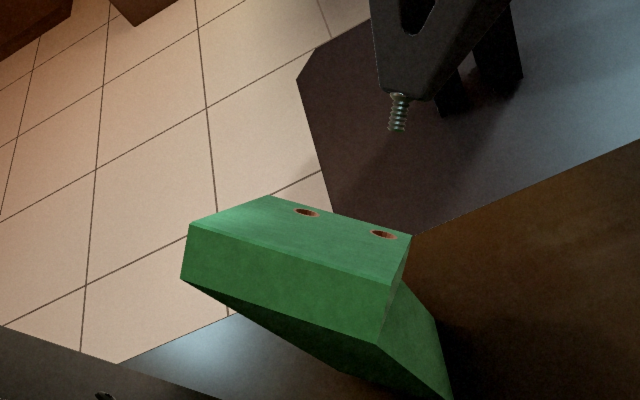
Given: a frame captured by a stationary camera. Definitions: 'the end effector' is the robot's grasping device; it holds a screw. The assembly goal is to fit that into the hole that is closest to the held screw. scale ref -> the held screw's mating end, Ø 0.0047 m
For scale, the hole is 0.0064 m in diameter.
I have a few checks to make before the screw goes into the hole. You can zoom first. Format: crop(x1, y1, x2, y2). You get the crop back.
crop(260, 80, 450, 270)
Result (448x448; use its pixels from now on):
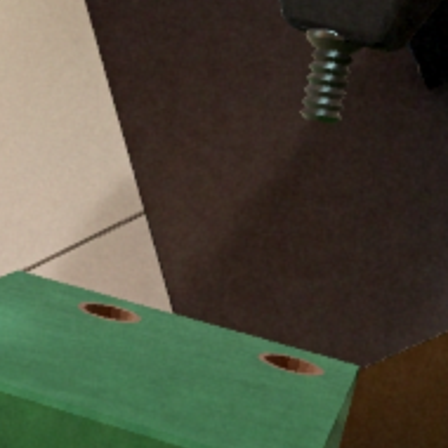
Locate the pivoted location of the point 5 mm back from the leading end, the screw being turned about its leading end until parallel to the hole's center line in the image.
(330, 77)
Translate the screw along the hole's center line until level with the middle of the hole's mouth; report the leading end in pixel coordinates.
(259, 359)
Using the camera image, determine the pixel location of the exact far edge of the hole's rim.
(292, 357)
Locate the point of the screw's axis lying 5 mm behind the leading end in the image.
(328, 76)
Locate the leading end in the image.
(319, 121)
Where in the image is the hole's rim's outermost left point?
(264, 357)
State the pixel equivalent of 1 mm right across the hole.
8.5
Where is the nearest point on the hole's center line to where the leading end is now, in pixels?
(351, 127)
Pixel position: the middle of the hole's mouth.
(291, 363)
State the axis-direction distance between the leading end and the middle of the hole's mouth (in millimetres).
29 mm
